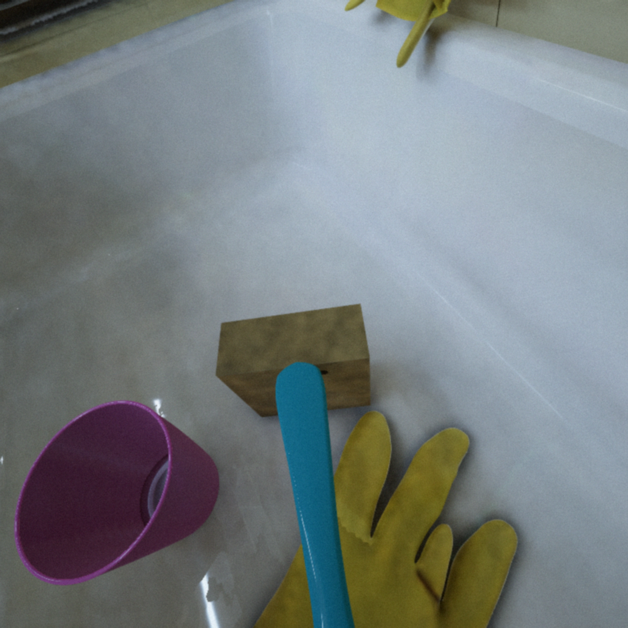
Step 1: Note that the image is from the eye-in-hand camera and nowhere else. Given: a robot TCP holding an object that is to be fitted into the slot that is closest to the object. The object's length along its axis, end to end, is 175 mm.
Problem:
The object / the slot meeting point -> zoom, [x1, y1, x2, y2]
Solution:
[130, 290, 420, 580]
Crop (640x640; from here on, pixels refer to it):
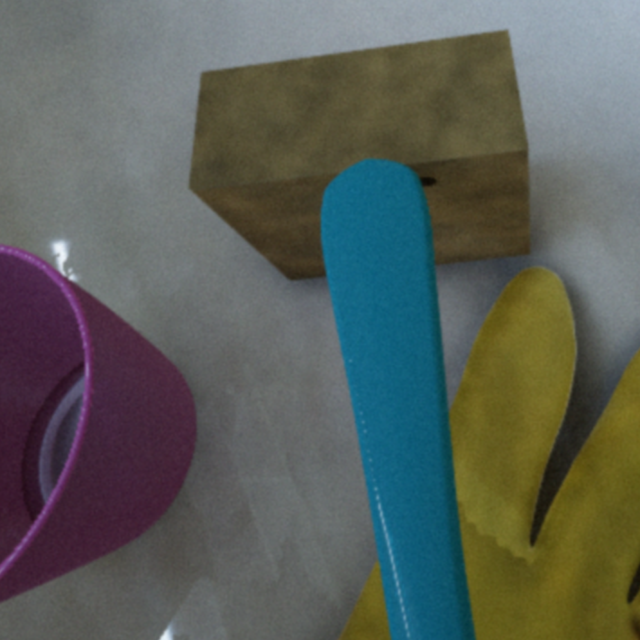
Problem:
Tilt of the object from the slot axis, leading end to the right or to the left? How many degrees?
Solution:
Left, 5°
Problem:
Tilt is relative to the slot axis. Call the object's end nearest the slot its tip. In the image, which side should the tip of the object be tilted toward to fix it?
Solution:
Right
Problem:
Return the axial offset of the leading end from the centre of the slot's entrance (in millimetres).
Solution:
1.7 mm
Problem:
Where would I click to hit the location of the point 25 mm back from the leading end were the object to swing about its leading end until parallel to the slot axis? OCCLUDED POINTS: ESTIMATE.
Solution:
(371, 275)
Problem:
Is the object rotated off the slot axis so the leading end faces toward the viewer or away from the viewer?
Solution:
Away
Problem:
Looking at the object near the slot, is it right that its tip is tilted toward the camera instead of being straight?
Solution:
No
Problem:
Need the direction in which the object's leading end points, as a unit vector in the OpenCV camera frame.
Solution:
[-0.15, -0.68, 0.72]
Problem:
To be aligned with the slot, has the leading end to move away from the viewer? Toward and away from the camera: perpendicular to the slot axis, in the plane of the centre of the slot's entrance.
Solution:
Yes
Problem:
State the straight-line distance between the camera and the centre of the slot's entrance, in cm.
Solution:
18.0 cm
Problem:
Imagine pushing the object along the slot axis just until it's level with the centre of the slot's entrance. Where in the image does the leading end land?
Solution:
(367, 157)
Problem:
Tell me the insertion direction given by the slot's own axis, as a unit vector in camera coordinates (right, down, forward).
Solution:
[-0.06, -0.84, 0.54]
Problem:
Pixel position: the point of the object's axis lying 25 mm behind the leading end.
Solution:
(381, 263)
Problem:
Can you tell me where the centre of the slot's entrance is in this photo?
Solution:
(387, 185)
